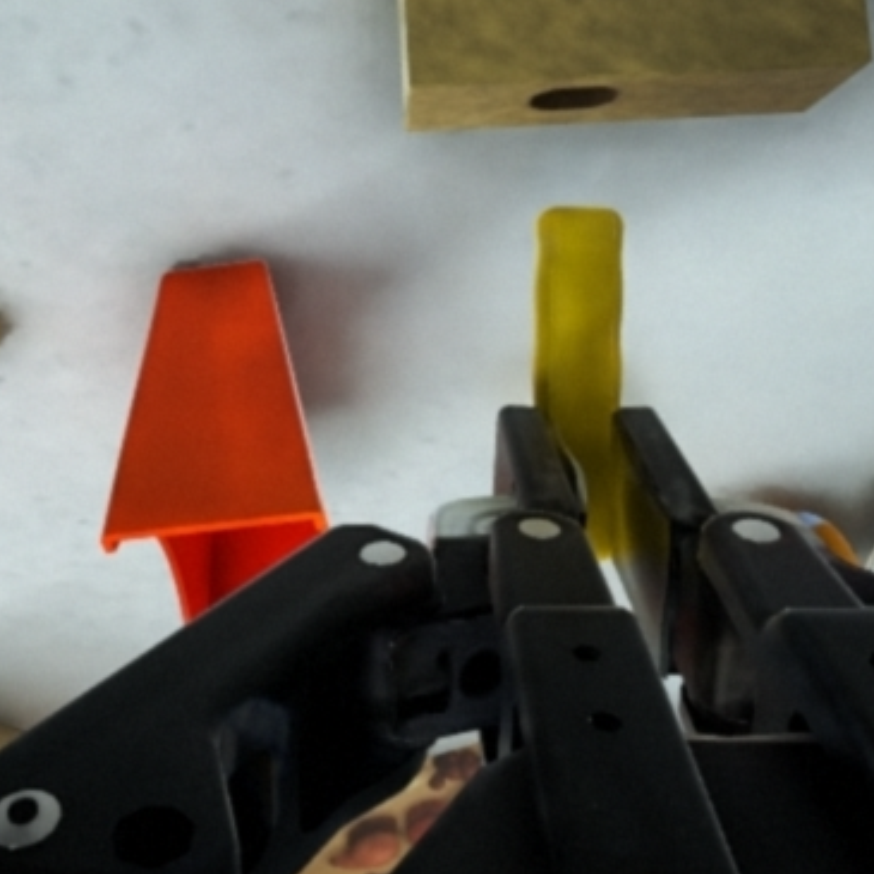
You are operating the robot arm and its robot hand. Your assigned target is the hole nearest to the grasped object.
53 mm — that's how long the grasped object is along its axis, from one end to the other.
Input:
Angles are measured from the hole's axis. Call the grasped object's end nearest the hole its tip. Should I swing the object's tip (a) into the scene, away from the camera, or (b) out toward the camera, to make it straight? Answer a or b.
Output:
a

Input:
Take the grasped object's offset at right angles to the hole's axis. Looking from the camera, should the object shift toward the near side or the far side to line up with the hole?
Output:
Far side

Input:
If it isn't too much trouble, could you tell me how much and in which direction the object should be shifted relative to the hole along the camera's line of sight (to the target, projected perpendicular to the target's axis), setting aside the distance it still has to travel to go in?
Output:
8 mm away from the camera

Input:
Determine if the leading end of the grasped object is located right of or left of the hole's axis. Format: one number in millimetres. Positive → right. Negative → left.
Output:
0

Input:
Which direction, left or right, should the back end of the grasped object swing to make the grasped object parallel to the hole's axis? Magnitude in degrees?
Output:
5 deg right

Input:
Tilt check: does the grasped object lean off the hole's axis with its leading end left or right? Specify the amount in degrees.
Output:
5 deg right
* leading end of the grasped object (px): x=578, y=207
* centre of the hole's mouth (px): x=573, y=98
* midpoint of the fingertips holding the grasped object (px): x=571, y=466
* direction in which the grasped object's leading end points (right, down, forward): [0.02, -1.00, 0.02]
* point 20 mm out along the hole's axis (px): x=582, y=219
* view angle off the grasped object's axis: 85 deg
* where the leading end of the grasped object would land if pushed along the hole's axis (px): x=569, y=83
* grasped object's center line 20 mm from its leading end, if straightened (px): x=588, y=338
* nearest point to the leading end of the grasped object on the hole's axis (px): x=582, y=217
